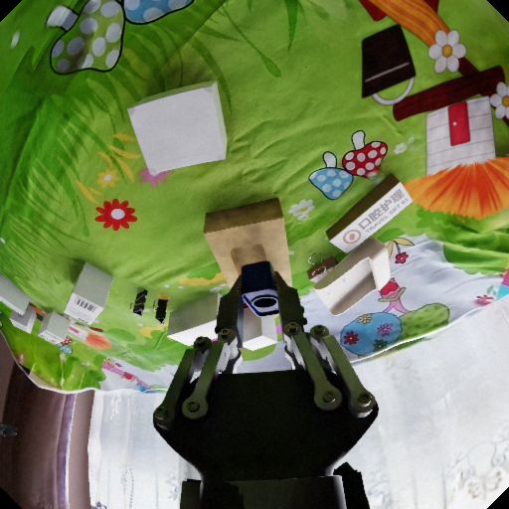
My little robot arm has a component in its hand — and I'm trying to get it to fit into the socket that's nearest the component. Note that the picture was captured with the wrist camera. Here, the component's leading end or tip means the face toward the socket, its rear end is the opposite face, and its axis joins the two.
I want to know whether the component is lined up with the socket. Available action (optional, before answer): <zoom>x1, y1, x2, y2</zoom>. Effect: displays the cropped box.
<zoom>210, 210, 320, 320</zoom>
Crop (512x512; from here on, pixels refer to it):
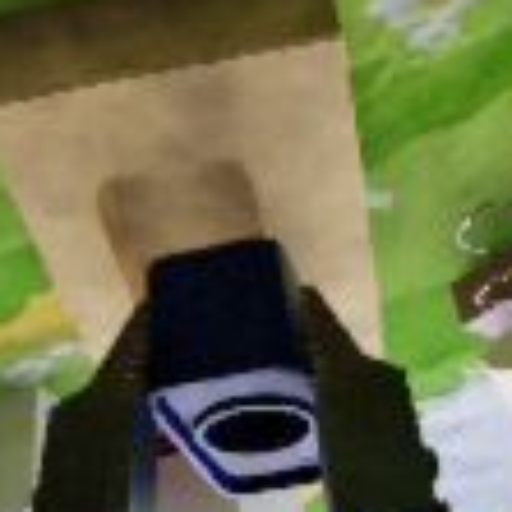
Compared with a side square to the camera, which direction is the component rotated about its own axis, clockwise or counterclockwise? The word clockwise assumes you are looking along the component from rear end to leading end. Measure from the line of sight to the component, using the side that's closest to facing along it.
Counterclockwise
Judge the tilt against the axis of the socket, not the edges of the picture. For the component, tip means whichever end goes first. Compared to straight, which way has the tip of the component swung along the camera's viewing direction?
Toward the camera
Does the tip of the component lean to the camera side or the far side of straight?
It leans to the camera side, by 6°.
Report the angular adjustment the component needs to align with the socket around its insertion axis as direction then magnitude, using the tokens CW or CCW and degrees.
CW 6
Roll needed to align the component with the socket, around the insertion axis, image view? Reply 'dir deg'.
cw 6
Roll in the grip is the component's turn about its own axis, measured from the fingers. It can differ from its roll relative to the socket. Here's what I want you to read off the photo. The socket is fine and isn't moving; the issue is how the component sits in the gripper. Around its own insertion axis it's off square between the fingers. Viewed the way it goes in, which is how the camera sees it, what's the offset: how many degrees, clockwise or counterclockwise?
11 degrees counterclockwise
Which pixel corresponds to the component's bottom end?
(245, 310)
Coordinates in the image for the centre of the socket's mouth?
(195, 262)
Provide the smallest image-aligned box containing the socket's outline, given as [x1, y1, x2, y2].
[85, 153, 287, 352]
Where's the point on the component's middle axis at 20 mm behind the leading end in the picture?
(254, 414)
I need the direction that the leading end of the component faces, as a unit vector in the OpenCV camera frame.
[-0.06, -0.80, 0.59]
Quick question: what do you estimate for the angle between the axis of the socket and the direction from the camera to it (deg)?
50 deg
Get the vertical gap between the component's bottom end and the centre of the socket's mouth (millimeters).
11.8 mm
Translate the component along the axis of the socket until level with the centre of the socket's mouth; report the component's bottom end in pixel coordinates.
(239, 258)
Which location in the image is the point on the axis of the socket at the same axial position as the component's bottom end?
(199, 315)
